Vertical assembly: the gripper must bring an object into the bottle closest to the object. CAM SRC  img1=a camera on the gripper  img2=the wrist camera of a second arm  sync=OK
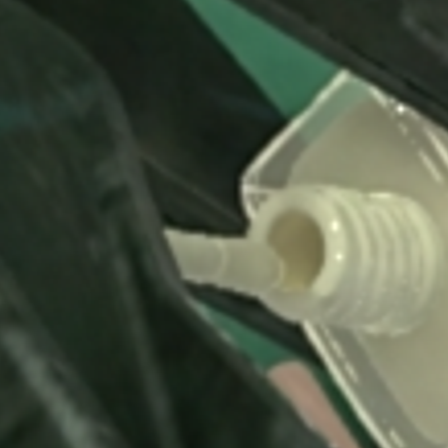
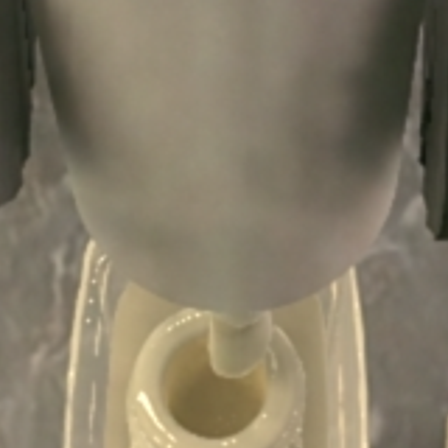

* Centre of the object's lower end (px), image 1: (275, 270)
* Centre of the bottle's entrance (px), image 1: (292, 250)
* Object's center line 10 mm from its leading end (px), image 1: (206, 259)
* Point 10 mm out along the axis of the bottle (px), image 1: (222, 236)
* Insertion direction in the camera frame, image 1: [0.59, 0.24, 0.77]
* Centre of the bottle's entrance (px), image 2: (215, 384)
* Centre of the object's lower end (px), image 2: (241, 360)
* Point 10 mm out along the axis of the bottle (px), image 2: (211, 330)
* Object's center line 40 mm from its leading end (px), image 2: (229, 18)
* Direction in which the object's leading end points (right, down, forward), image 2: [0.01, 0.26, 0.97]
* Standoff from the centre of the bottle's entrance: 1 mm
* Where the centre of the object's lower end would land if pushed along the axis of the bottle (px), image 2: (241, 367)
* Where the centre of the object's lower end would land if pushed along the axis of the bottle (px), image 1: (285, 272)
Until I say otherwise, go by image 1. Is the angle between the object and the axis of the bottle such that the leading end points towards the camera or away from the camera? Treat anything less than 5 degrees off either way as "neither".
neither
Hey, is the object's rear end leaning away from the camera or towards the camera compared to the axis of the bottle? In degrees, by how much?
Towards, 1 degree
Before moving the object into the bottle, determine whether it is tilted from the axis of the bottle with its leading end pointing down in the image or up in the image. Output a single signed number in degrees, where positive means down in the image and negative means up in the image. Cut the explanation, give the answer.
-1
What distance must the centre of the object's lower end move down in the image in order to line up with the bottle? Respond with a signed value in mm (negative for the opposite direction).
-2
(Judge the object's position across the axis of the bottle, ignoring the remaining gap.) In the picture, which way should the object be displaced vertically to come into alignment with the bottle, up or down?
Up
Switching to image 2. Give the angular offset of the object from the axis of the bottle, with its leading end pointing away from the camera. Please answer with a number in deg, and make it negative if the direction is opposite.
-1
